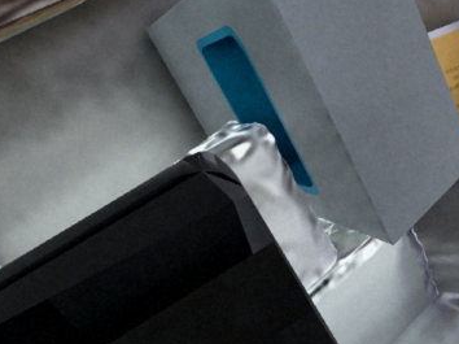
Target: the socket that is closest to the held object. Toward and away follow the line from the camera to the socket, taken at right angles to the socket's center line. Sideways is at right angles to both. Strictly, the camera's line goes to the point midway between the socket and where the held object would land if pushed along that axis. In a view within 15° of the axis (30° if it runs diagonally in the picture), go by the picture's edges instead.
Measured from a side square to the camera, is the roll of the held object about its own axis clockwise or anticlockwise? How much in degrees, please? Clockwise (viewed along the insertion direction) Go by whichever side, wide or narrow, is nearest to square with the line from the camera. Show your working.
Across its leading end, its midline runs from (252, 119) to (321, 244)
Square to the camera, that would run from (239, 125) to (342, 249)
So it's rolled about 30° clockwise
Final answer: clockwise, 30 degrees
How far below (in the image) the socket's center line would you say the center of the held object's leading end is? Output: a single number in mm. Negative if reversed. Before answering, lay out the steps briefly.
Leading end at (288, 184), socket at (255, 115)
Gap along the axis ≈ 5.0 mm
Pushed straight in, it lands at (298, 176)
Its miss has a component of 74.9 px toward the bottom of the picture
Scale that way ≈ 2.88 px/mm
Offset = 74.9 / 2.88 = 26.0 mm
Final answer: 26.0
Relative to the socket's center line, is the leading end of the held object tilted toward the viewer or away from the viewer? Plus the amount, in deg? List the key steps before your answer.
If it were straight, the held object would be seen about 68° from end-on
It's seen about 70° from end-on
Its rear end leans 70 - 68 = 2° away from the viewer, so its leading end points toward the viewer
Final answer: toward, 2 degrees
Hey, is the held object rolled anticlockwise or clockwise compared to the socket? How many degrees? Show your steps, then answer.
Across its leading end, its midline runs from (252, 119) to (321, 244)
Matched to the socket, that would run from (251, 119) to (322, 244)
So it's rolled about 1° clockwise
Final answer: clockwise, 1 degree
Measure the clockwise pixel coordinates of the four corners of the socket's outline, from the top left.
(199, 48), (234, 33), (316, 190), (270, 177)
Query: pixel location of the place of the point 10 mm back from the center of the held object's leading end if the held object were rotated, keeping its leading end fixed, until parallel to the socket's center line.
(267, 202)
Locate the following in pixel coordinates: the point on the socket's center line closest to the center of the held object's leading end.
(244, 123)
